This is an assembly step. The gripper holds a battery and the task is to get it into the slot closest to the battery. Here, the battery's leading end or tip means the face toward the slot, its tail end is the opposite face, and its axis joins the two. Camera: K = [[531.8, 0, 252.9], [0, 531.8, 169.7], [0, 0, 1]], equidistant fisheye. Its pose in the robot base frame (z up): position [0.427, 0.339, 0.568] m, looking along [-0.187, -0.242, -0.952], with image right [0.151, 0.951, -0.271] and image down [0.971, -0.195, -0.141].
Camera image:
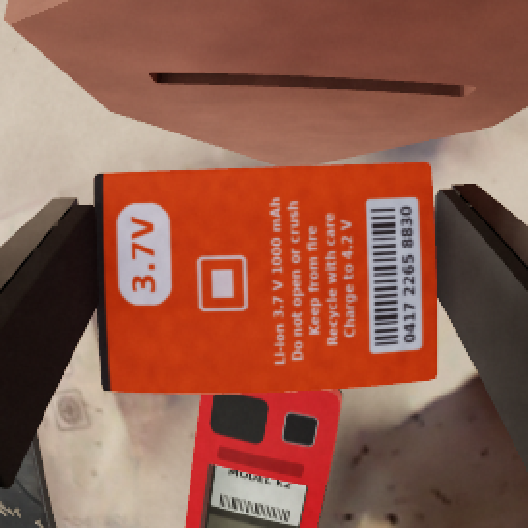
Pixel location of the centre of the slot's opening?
(315, 82)

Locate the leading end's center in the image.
(262, 168)

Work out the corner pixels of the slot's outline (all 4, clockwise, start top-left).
(147, 72), (478, 86), (465, 96), (155, 83)

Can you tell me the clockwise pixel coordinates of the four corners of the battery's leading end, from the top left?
(91, 172), (433, 160), (422, 165), (101, 176)

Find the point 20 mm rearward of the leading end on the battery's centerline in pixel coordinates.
(267, 300)

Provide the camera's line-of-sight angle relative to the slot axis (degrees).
72.6°

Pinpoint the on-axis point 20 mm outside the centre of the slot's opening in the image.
(312, 208)

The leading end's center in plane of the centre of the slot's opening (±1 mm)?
no

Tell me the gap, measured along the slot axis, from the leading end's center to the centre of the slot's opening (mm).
14.2 mm

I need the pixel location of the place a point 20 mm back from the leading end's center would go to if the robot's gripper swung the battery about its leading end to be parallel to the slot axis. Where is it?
(257, 301)

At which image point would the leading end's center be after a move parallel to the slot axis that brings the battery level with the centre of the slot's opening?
(266, 78)

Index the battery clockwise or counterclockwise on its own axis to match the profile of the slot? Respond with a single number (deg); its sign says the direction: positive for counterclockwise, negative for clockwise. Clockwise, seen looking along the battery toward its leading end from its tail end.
1.0

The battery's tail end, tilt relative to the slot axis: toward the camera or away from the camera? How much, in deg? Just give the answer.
away, 1.0°

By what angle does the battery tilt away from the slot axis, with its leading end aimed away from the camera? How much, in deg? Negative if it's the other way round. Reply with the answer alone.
-1.0

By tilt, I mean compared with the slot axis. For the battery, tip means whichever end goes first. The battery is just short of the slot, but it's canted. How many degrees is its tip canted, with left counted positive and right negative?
+4.1°

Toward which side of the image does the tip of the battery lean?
Left

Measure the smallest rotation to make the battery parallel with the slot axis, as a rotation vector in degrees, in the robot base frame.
[0, -2, -4]

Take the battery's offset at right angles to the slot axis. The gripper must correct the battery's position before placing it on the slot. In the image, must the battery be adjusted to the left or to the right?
To the right

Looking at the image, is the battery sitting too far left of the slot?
Yes

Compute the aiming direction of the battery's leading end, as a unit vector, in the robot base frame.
[-0.99, 0.13, 0.03]

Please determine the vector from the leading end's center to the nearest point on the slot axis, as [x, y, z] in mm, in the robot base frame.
[1.5, 7.2, -2.9]

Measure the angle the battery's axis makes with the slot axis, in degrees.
4.2°
